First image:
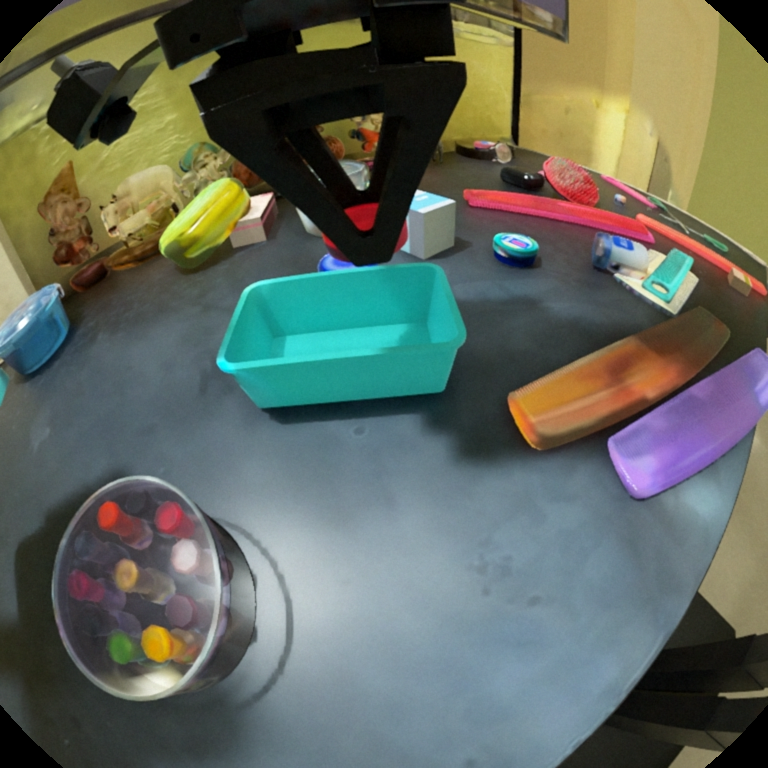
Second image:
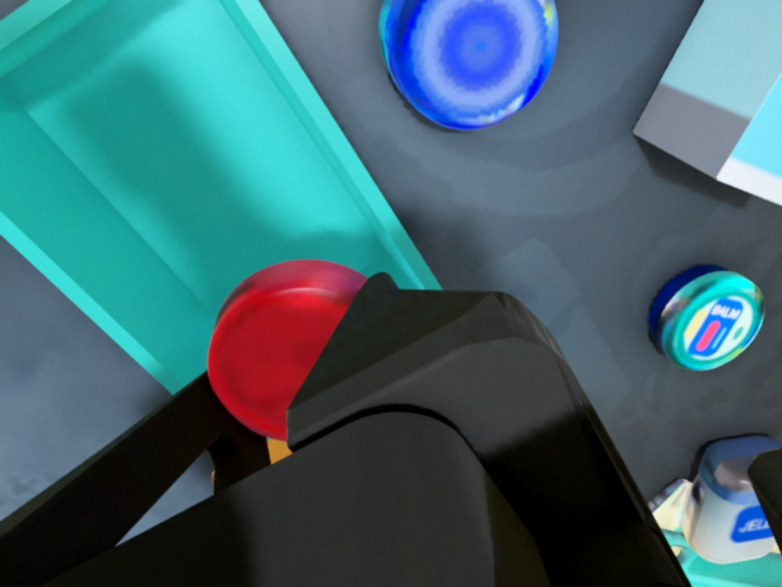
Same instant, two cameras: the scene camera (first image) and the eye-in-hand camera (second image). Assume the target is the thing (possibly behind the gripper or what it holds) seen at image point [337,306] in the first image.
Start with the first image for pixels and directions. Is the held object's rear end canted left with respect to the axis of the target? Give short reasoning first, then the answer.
Leading end at [367, 240]
10 mm back along its center line: [363, 220]
If it were straight, that would be at [365, 219]
The difference has a component of 2.1 px left
At about 2.43 px/mm, that's 2.1 / 2.43 = 0.9 mm
Its rear end leans asin(0.9 / 10) = 5° that way, so its leading end points right
So: yes
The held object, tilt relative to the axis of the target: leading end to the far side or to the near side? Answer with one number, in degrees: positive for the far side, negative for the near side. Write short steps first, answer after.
Leading end at [367, 240]
10 mm back along its center line: [363, 220]
If it were straight, that would be at [365, 219]
The difference has a component of 0.8 px to the near side
At about 0.87 px/mm, that's 0.8 / 0.87 = 0.9 mm
Its rear end leans asin(0.9 / 10) = 5° that way, so its leading end points to the far side
So: 5
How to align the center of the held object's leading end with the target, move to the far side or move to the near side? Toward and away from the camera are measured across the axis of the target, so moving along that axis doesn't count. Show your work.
The first image: leading end at [367, 240], target at [337, 306]
The second image: leading end at [308, 341], target at [219, 235]
Let g be the gap along the axis, d the offset away from the first image's camera, and s the offset to the right in the first image
s ≈ 17.3 mm
In the first image it looks 26.2 mm out along the axis: 0.82 g + 0.57 d - 0.04 s = 26.2
In the second image it looks 20.4 mm out along the axis: 0.42 g - 0.58 d + 0.7 s = 20.4
Solving: g = 28.4 mm, d = 6.3 mm
So: near side
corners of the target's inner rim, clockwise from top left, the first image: [250, 286], [434, 265], [461, 340], [220, 365]
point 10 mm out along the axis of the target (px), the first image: [334, 289]
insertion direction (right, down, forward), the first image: [0.07, 0.65, 0.75]
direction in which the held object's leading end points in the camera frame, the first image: [0.14, 0.56, 0.81]
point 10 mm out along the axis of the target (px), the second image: [220, 256]
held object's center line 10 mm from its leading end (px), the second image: [308, 371]
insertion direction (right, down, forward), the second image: [-0.23, -0.49, 0.84]
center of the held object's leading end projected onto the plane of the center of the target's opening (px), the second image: [292, 272]
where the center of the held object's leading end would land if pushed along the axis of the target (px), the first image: [373, 294]
